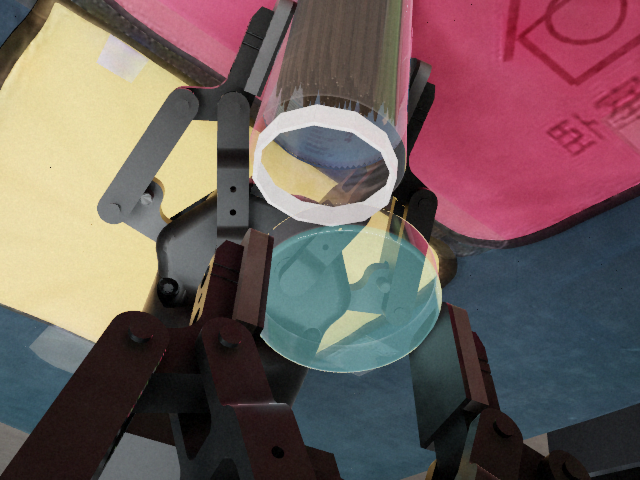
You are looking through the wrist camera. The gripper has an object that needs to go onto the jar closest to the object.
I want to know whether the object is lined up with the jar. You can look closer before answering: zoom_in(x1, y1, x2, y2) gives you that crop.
zoom_in(160, 30, 520, 390)
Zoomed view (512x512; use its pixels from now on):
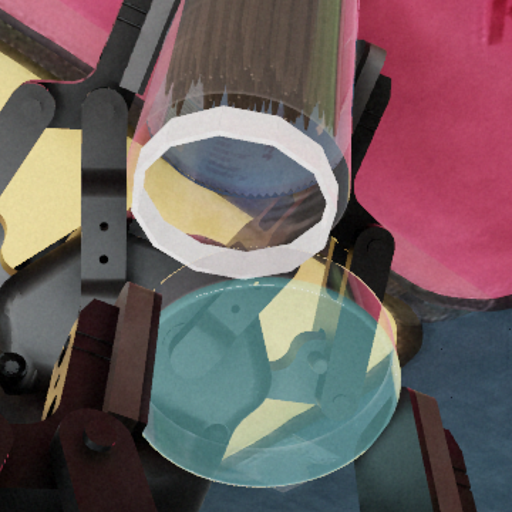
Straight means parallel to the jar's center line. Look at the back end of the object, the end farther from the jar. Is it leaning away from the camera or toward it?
Toward it
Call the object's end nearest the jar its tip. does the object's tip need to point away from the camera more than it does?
no
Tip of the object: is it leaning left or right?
Left.
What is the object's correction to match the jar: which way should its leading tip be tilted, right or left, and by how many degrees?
Right, 5 degrees
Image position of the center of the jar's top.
[231, 211]
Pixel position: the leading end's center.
[261, 355]
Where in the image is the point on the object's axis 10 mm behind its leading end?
[262, 387]
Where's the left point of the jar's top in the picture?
[130, 196]
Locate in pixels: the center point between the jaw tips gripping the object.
[264, 382]
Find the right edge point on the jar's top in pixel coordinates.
[333, 225]
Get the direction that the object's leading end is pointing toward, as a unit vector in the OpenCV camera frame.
[0.01, -0.59, 0.81]
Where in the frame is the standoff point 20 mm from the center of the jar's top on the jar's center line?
[221, 275]
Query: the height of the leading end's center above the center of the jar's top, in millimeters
40.1 mm
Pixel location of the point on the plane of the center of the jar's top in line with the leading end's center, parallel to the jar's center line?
[277, 218]
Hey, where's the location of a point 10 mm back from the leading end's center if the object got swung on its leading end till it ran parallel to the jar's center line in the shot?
[256, 394]
